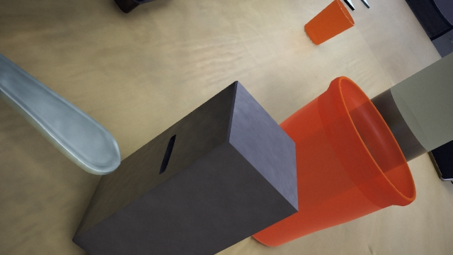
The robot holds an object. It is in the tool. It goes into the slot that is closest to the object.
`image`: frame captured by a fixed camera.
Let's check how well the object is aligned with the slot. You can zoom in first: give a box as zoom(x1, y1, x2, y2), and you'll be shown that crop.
zoom(0, 5, 250, 255)
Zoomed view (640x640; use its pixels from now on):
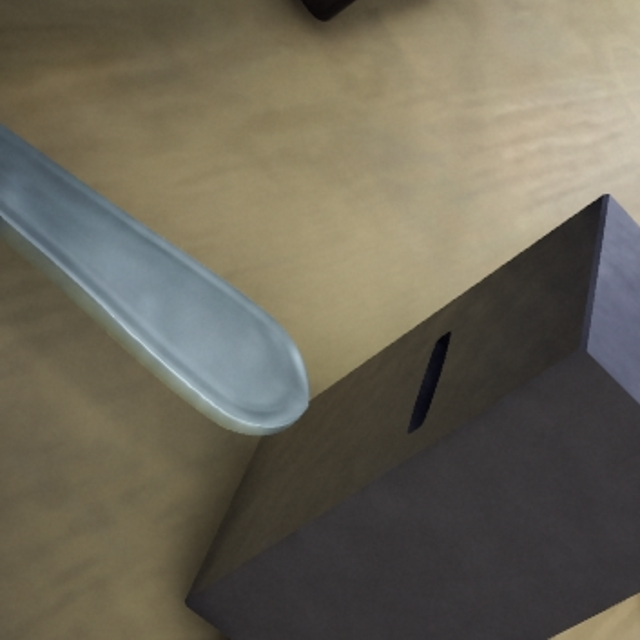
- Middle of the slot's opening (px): (430, 379)
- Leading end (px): (302, 411)
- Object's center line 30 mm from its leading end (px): (109, 262)
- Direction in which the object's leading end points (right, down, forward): [0.69, 0.63, 0.35]
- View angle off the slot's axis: 70.3 degrees
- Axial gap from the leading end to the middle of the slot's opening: 11 mm
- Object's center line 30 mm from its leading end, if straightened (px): (118, 254)
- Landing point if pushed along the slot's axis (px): (361, 462)

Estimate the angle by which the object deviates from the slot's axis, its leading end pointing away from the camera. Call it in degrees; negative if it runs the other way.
-2.8

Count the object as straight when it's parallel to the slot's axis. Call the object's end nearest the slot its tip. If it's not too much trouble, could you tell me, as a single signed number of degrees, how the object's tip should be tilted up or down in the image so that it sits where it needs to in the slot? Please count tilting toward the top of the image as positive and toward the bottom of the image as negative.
-2.6°

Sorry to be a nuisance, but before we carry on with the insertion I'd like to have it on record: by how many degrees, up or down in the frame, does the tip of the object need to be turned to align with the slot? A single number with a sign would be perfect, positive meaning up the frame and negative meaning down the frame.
-2.6°
